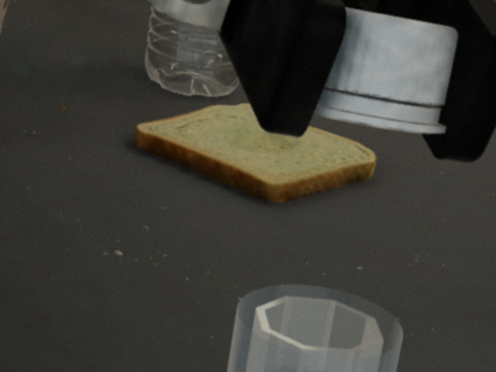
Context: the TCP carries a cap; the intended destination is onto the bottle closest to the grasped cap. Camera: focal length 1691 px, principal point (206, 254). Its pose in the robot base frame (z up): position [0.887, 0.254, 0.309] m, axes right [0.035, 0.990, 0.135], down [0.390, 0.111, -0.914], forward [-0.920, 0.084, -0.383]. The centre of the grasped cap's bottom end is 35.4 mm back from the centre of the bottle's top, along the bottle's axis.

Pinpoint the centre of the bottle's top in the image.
(319, 323)
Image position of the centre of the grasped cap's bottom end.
(356, 118)
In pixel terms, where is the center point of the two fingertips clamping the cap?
(399, 93)
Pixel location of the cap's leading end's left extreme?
(269, 102)
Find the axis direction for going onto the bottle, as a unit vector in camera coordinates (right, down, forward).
[-0.13, 0.91, 0.38]
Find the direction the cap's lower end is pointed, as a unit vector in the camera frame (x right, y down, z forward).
[-0.18, 0.97, 0.16]
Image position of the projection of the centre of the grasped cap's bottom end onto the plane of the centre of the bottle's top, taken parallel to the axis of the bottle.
(320, 324)
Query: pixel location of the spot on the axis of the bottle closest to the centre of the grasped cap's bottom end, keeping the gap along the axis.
(356, 118)
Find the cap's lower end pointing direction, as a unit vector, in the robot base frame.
[0.23, -0.06, -0.97]
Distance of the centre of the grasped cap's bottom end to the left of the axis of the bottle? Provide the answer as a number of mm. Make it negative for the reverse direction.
-0.2
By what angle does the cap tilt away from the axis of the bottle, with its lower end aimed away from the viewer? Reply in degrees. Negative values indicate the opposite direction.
-14
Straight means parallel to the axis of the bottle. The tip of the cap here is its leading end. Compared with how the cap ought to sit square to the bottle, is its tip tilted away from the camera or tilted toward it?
Toward it
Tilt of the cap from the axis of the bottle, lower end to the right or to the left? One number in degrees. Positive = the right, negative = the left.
-1
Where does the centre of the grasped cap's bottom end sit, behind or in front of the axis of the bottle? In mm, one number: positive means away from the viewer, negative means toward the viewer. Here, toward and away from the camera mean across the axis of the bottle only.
-0.1
